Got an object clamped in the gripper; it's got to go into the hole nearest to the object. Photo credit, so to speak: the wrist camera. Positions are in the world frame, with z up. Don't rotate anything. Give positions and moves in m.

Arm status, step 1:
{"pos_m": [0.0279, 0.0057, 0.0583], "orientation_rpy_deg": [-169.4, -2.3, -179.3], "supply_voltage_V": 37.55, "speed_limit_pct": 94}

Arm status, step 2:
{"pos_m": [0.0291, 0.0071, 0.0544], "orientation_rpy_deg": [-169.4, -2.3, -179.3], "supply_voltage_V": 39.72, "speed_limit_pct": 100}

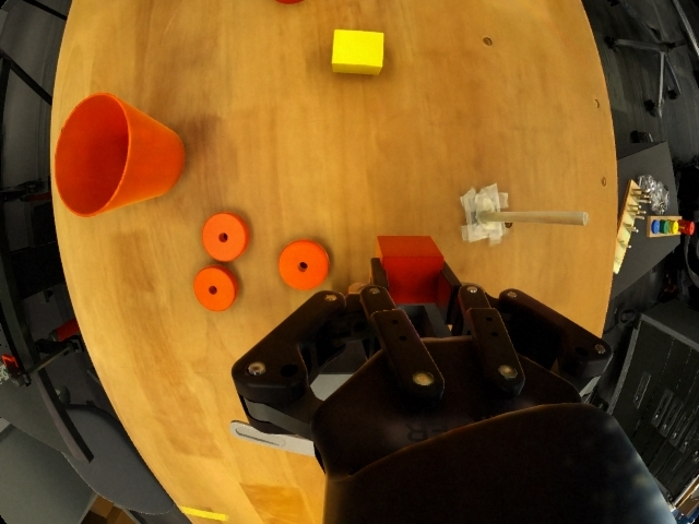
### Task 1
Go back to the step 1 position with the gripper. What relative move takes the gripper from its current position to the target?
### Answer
[-0.0012, -0.0014, 0.0039]

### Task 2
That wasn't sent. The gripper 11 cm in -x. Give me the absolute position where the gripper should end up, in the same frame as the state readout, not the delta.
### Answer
[-0.0809, 0.0071, 0.0544]
